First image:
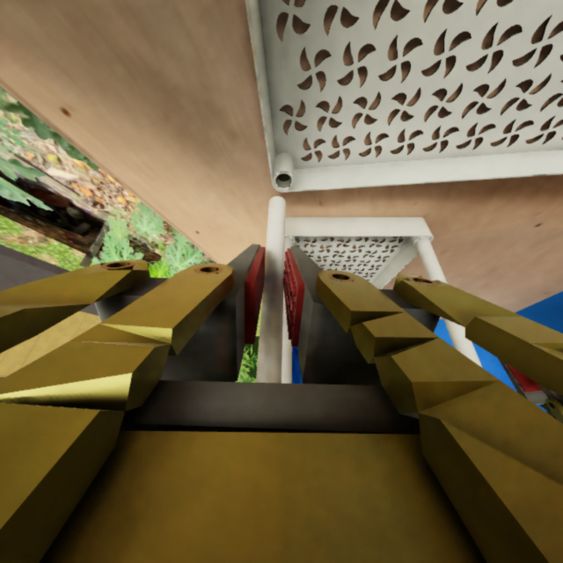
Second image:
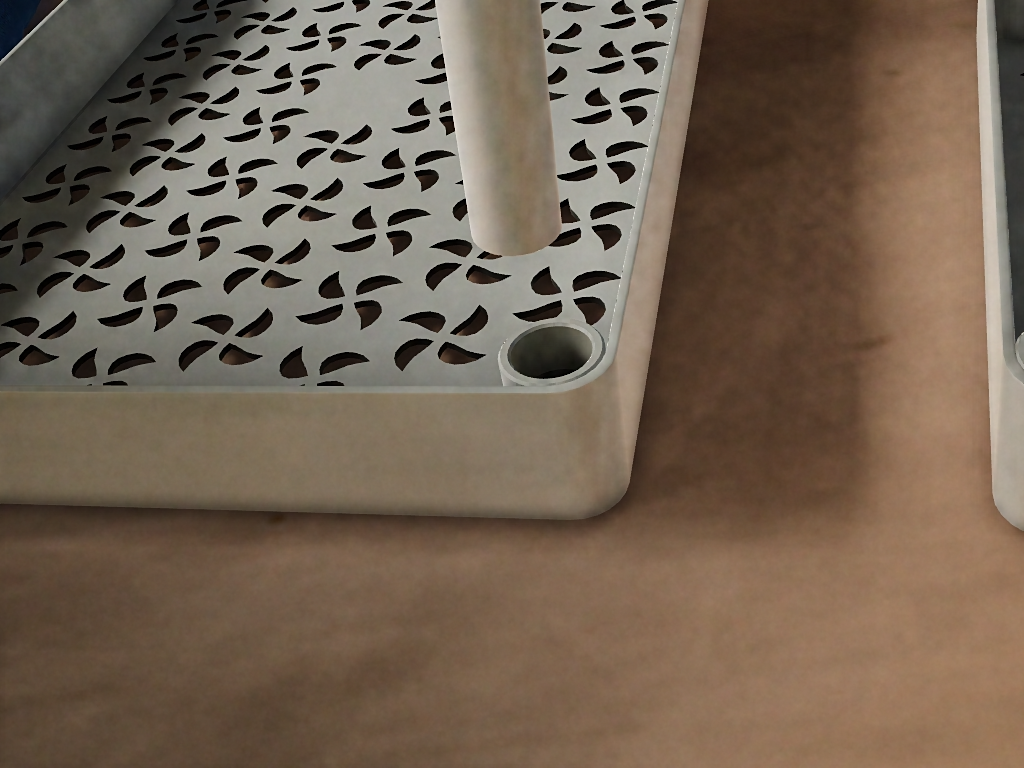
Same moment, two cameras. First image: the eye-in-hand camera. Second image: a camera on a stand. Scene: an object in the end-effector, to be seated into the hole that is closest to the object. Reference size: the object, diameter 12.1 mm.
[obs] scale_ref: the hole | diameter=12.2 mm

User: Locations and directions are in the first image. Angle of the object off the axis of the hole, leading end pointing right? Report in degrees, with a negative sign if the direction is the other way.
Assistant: 0
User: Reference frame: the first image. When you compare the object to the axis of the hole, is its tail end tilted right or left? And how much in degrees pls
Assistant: 0 degrees
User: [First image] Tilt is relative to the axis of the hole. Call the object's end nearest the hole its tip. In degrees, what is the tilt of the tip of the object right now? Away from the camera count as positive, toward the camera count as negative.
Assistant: -3°
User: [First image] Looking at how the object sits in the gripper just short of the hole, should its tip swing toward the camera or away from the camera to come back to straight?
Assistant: Its tip should swing 3° away from the camera.
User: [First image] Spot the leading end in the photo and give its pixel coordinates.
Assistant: [277, 202]
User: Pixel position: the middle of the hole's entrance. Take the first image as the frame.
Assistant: [283, 181]
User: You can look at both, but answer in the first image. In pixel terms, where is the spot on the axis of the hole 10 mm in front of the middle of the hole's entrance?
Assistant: [283, 189]
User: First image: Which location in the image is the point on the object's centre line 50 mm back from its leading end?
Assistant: [274, 262]
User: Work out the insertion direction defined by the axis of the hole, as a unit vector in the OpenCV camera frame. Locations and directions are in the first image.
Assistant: [0.02, -0.89, 0.46]
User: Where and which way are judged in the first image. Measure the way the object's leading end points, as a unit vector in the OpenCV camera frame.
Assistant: [0.03, -0.91, 0.41]
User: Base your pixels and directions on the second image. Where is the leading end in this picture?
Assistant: [516, 230]
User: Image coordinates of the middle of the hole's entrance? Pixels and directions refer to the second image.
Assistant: [550, 350]
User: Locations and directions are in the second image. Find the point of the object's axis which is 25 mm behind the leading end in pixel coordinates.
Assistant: [495, 60]
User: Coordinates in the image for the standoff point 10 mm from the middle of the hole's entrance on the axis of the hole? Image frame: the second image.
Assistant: [541, 296]
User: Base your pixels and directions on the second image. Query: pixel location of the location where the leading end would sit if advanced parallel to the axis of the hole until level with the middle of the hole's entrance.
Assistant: [543, 368]
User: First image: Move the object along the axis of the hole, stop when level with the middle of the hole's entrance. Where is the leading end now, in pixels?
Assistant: [278, 181]
